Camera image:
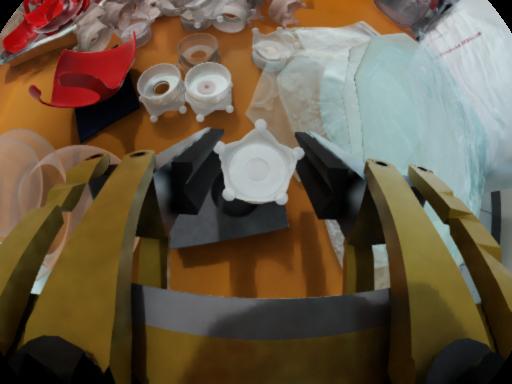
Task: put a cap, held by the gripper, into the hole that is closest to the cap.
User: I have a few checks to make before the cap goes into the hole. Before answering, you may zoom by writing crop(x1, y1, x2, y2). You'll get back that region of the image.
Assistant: crop(190, 120, 320, 250)
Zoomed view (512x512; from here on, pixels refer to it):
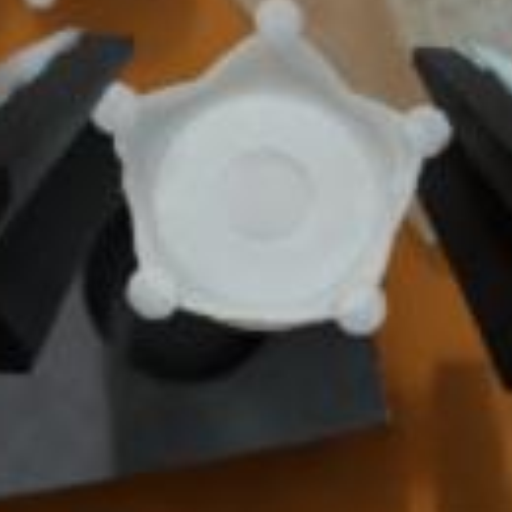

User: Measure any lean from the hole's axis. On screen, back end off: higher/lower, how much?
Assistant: Higher, 5°

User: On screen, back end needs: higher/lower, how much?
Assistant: Lower, 5°

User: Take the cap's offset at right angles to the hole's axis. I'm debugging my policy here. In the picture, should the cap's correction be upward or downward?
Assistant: Downward

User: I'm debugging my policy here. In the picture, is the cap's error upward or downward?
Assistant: Upward

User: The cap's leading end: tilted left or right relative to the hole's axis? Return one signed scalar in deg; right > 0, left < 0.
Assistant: 9

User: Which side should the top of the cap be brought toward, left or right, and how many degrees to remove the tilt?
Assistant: Right, 9°

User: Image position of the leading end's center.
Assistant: (264, 221)

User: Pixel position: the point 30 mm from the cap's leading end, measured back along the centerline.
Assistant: (267, 162)

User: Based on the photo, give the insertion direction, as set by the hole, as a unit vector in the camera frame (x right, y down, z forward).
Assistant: [-0.17, 0.12, 0.98]

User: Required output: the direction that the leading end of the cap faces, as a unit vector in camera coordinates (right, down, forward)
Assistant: [-0.01, 0.21, 0.98]

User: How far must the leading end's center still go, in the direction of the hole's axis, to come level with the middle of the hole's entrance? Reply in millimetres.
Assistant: Can't tell exactly when looking along the axis: probably 0 to 15 mm. A look from the side would settle it.

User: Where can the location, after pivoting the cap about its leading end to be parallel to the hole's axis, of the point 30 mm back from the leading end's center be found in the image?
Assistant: (302, 179)

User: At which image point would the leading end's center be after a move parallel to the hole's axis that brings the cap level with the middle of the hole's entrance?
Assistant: (254, 232)

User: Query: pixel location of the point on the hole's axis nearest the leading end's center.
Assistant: (194, 268)
